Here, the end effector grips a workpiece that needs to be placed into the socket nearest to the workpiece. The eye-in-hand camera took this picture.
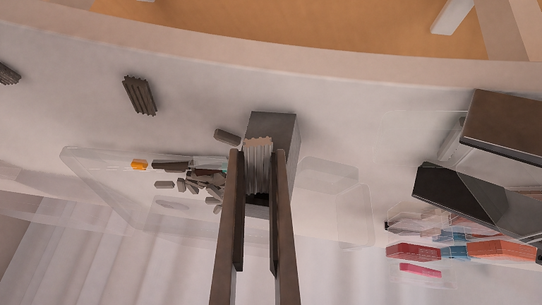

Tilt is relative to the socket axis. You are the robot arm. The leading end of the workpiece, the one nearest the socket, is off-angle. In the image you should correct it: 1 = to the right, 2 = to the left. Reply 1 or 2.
1
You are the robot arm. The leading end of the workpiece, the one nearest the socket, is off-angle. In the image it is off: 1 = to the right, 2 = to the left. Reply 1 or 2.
2
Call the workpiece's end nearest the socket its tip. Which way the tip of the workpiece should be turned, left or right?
It should be turned to the right.
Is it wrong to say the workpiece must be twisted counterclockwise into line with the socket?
Yes
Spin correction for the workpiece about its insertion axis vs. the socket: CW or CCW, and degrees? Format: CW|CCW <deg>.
CW 25
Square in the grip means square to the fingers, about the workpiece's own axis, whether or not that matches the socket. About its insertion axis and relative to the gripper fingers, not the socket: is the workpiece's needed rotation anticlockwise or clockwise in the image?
clockwise
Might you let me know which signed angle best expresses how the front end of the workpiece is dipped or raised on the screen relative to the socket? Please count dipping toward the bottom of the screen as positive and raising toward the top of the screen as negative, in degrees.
+20°
